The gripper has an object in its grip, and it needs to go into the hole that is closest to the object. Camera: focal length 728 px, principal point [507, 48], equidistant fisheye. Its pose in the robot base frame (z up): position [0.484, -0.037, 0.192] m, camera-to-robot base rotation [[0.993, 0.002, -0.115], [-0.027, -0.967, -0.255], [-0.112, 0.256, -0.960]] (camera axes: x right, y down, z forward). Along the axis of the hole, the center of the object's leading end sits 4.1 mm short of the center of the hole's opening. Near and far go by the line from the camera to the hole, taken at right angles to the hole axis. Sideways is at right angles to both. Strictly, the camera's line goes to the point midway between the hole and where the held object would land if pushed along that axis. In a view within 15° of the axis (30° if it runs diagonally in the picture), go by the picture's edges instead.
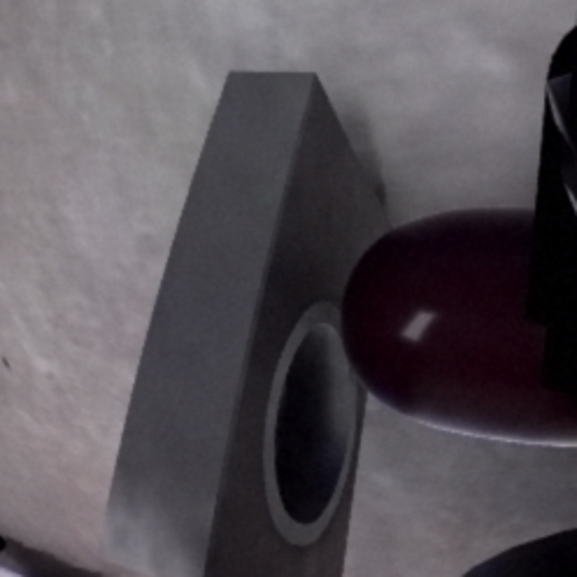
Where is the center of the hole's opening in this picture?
[317, 424]
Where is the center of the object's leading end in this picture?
[347, 304]
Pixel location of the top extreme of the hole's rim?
[326, 323]
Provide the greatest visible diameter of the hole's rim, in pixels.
203 px
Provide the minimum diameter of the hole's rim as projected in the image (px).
73 px
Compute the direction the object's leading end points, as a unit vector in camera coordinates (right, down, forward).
[-0.99, -0.08, 0.14]
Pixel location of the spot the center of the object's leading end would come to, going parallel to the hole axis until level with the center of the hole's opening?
[326, 302]
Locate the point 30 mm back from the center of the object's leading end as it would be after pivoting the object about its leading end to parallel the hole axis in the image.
[506, 315]
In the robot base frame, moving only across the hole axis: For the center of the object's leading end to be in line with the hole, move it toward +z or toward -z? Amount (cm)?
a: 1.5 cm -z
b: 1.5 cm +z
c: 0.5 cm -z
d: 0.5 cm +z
b
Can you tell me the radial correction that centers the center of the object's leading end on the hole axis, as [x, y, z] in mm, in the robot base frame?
[0.0, -18.7, 14.6]
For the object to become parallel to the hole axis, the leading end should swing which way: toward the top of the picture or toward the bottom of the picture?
down
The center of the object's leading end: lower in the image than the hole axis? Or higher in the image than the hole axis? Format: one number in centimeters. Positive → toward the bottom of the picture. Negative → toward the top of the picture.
-2.4
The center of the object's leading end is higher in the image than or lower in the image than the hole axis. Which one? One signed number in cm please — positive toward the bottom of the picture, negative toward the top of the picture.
-2.4
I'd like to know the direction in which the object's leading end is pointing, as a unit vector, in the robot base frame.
[-1.00, 0.07, -0.04]
